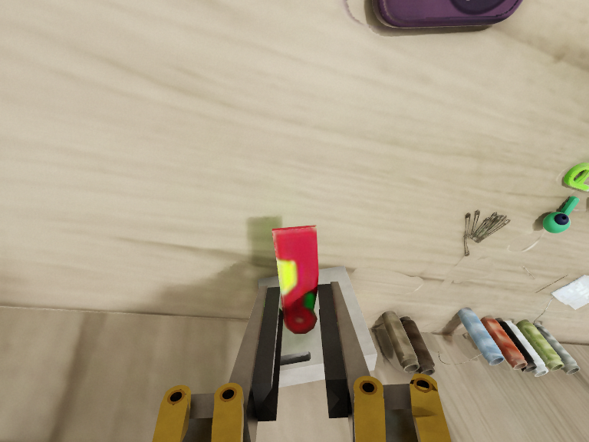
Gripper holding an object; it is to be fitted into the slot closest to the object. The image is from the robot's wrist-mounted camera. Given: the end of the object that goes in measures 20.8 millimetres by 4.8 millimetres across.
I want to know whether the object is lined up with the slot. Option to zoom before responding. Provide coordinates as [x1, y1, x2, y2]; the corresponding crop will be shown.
[210, 210, 390, 390]
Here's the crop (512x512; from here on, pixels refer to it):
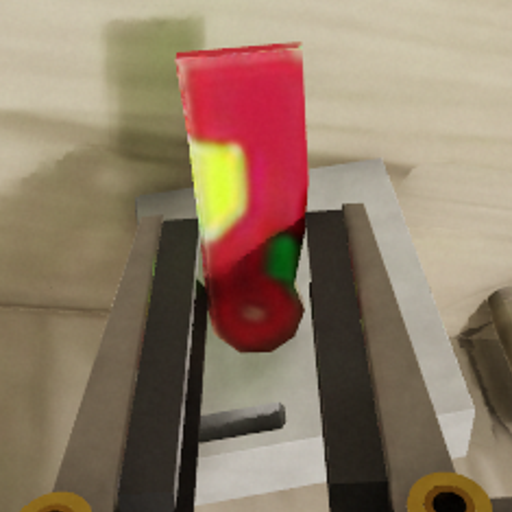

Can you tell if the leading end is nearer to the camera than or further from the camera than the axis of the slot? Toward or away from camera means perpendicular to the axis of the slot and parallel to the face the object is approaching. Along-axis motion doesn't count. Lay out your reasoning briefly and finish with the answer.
Leading end at [259, 348], slot at [238, 422]
Gap along the axis ≈ 24.2 mm
Pushed straight in, it lands at [264, 407]
Its miss has a component of 12.4 px further from the camera
Scale that way ≈ 4.13 px/mm
Offset = 12.4 / 4.13 = 3.0 mm
Final answer: further

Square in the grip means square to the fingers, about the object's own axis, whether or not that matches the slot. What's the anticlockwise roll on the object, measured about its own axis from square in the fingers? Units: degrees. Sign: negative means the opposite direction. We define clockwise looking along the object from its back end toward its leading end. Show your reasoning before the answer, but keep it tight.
Across its leading end, its midline runs from [237, 351] to [281, 346]
Square in the fingers, that would run from [237, 349] to [281, 347]
So it's rolled about 6° anticlockwise
Final answer: 6

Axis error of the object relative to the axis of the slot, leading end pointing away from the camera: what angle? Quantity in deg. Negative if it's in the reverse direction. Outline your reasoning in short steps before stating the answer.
If it were straight, the object would be seen about 32° from end-on
It's seen about 47° from end-on
Its back end leans 47 - 32 = 15° further from the camera, so its leading end points nearer to the camera
Final answer: -15
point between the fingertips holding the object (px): [255, 260]
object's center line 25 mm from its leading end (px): [252, 254]
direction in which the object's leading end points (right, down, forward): [0.07, 0.91, 0.41]
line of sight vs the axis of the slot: 28 degrees
